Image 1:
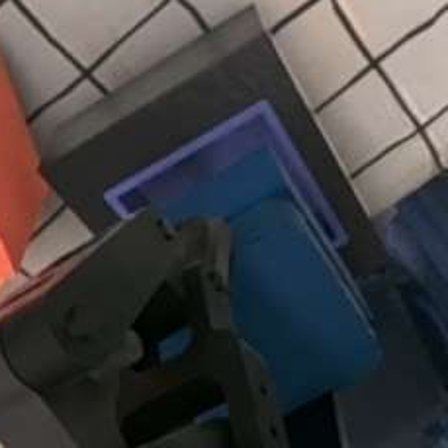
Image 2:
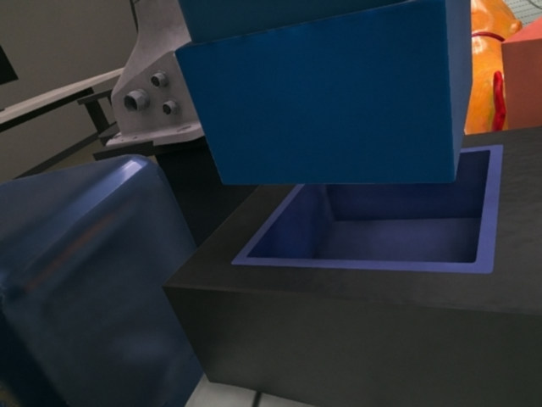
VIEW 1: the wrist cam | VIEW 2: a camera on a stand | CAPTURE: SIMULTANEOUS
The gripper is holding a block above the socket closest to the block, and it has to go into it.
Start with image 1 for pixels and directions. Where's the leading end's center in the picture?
[238, 254]
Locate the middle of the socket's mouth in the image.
[231, 218]
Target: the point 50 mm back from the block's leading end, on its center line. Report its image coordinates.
[254, 330]
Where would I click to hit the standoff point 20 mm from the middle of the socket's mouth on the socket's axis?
[234, 245]
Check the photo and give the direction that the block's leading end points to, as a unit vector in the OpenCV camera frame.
[-0.13, -0.46, 0.88]
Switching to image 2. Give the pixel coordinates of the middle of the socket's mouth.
[374, 200]
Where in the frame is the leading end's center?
[354, 130]
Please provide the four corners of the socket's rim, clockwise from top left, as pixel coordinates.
[319, 166], [490, 149], [475, 263], [245, 257]
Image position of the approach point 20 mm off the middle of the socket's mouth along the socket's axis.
[361, 143]
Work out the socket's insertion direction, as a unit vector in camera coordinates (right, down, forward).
[0.29, 0.87, 0.40]
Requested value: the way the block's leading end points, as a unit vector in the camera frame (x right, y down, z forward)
[0.26, 0.83, 0.50]
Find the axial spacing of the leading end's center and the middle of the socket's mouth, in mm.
24.7 mm
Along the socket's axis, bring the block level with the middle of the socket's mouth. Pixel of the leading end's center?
[370, 201]
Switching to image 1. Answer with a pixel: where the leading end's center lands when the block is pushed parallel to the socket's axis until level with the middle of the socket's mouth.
[234, 220]
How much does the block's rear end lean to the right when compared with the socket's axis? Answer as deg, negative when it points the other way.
2
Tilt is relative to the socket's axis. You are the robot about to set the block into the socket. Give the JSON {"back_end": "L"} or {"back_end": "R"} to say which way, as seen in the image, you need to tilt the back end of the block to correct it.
{"back_end": "L"}
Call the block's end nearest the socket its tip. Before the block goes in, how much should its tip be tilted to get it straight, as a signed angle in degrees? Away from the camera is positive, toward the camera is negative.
-6°
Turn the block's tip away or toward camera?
toward
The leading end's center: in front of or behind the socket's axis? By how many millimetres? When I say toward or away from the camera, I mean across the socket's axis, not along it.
Behind, 0.7 mm
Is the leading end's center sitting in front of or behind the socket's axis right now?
Behind
